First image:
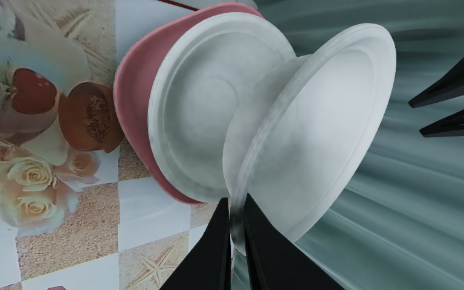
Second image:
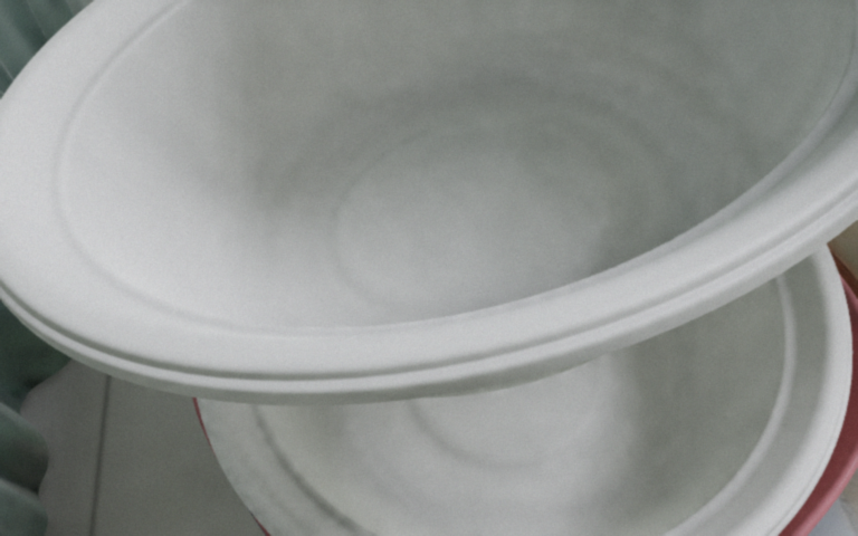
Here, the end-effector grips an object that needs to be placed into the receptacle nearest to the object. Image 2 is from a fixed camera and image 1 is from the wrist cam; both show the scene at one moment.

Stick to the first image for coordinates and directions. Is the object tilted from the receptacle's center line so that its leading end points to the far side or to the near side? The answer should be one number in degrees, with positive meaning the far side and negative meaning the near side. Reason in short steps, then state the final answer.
Leading end at [270, 129]
30 mm back along its center line: [307, 149]
If it were straight, that would be at [306, 141]
The difference has a component of 4.4 px to the far side
At about 0.96 px/mm, that's 4.4 / 0.96 = 4.6 mm
Its back end leans asin(4.6 / 30) = 9° that way, so its leading end points to the near side
Final answer: -9
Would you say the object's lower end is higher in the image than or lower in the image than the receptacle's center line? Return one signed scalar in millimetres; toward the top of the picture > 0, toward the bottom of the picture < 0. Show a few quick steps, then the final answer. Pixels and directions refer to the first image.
Leading end at [270, 129], receptacle at [244, 118]
Gap along the axis ≈ 21.7 mm
Pushed straight in, it lands at [249, 122]
Its miss has a component of 2.0 px toward the bottom of the picture
Scale that way ≈ 1.36 px/mm
Offset = 2.0 / 1.36 = 1.5 mm
Final answer: -1.5
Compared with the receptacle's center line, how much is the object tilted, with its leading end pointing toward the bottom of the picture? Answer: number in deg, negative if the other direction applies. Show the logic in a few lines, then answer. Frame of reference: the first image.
Leading end at [270, 129]
30 mm back along its center line: [307, 149]
If it were straight, that would be at [306, 141]
The difference has a component of 7.9 px toward the bottom of the picture
At about 1.7 px/mm, that's 7.9 / 1.7 = 4.6 mm
Its back end leans asin(4.6 / 30) = 9° that way, so its leading end points toward the top of the picture
Final answer: -9
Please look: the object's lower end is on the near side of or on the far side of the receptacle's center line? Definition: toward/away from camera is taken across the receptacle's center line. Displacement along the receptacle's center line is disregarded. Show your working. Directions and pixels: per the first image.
The first image: leading end at [270, 129], receptacle at [244, 118]
The second image: leading end at [473, 207], receptacle at [504, 276]
Let g be the gap along the axis, d the offset away from the first image's camera, and s the offset downward in the first image
s ≈ 1.5 mm
In the first image it looks 18.7 mm out along the axis: 0.66 g + 0.75 d = 18.7
In the second image it looks -5.9 mm across the axis (right is positive): -1.0 d + 0.03 s = -5.9
Solving: g = 21.6 mm, d = 5.9 mm
Final answer: Far side
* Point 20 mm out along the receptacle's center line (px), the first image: [263, 124]
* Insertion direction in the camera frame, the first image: [-0.59, -0.28, 0.76]
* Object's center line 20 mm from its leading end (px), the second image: [451, 121]
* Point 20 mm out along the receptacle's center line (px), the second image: [504, 219]
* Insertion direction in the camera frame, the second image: [0.09, 0.56, 0.83]
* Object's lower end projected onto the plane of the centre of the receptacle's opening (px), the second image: [477, 270]
